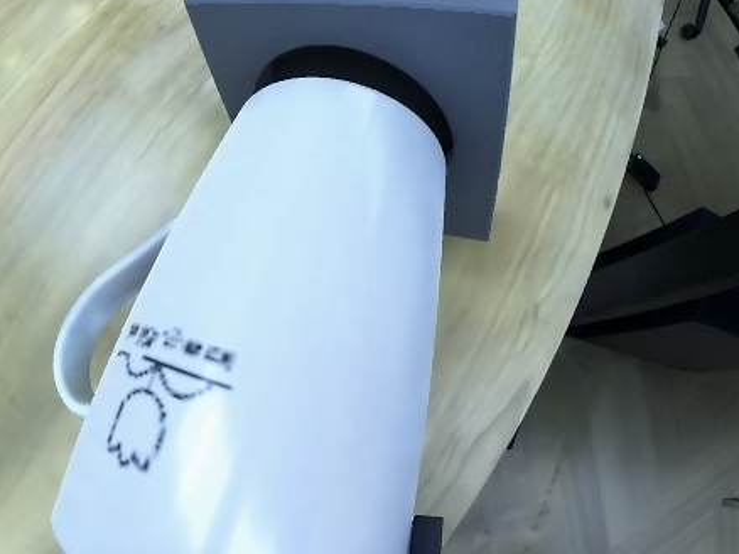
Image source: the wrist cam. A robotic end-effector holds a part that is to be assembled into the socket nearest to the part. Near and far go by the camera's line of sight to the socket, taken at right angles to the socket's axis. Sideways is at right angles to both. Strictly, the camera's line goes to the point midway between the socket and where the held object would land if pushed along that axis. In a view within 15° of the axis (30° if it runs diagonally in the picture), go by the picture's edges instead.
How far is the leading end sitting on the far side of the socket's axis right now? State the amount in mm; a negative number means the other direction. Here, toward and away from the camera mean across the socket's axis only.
-0.4
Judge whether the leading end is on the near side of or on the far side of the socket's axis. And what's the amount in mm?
Near side, 0.4 mm
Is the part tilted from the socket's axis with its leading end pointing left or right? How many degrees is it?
Left, 7 degrees
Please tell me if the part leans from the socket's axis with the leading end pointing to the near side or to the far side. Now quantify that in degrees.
Near side, 3 degrees
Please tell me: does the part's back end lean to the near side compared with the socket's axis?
No
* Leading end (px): (341, 149)
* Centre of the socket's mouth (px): (348, 135)
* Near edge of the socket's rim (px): (385, 60)
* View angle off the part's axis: 55 degrees
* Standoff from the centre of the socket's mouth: 7.0 mm
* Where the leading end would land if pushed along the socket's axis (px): (348, 134)
